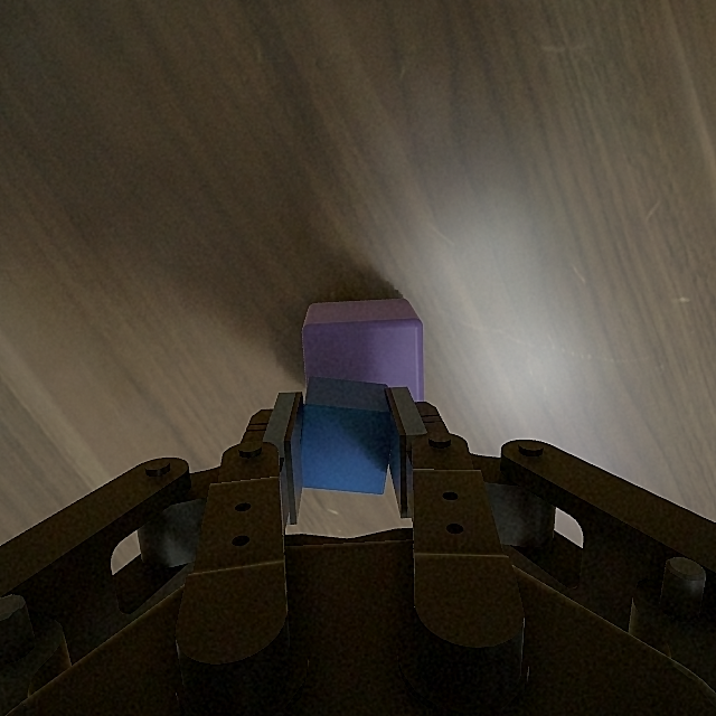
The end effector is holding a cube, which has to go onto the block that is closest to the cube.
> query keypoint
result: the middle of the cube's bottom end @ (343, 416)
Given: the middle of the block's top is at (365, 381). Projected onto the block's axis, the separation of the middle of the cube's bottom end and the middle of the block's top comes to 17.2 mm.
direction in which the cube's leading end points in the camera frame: [-0.04, -0.28, 0.96]

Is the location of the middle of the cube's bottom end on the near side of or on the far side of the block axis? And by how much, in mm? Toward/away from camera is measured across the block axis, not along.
5.3 mm to the far side

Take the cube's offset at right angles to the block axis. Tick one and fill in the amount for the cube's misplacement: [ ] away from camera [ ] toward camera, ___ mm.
Away from camera, 5.3 mm

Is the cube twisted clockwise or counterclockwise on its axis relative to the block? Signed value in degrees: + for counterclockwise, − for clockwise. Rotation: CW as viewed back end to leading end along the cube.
-10

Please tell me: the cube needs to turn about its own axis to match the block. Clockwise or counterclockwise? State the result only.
counterclockwise

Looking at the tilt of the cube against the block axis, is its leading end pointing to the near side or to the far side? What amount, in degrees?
1 deg to the far side
